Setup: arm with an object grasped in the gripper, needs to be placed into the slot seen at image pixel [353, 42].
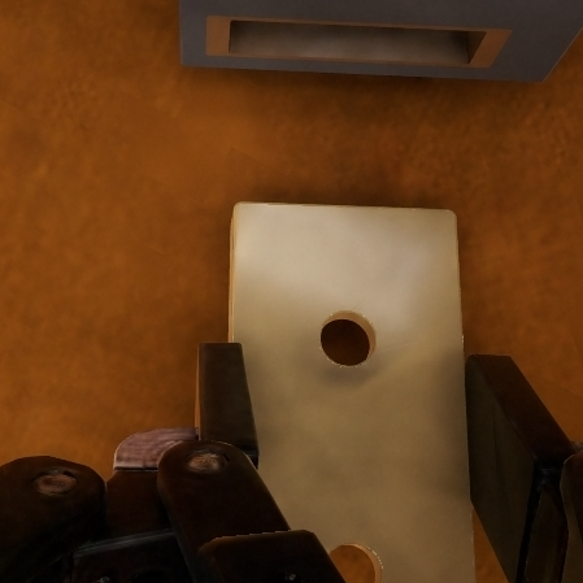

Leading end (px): [341, 214]
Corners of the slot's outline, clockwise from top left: [230, 19], [487, 31], [469, 64], [228, 53]
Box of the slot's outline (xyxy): [228, 19, 487, 64]
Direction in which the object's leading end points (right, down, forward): [0.02, -0.95, 0.30]
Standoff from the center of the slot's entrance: 21.7 mm
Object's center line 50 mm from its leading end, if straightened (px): [340, 494]
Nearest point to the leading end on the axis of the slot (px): [353, 164]
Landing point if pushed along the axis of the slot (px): [341, 105]
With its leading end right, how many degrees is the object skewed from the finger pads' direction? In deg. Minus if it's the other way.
0
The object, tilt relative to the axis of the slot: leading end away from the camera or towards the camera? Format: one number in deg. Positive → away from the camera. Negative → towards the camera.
+1
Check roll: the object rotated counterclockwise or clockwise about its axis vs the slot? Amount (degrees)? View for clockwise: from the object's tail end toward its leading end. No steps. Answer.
Clockwise, 1°
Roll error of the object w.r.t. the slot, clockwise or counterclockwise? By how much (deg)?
Clockwise, 1°
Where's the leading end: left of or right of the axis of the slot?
Left
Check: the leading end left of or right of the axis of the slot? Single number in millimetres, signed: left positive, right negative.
+2.1
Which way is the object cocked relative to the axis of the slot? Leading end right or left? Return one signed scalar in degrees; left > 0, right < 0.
+1
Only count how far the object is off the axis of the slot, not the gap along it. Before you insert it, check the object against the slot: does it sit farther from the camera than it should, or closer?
Farther
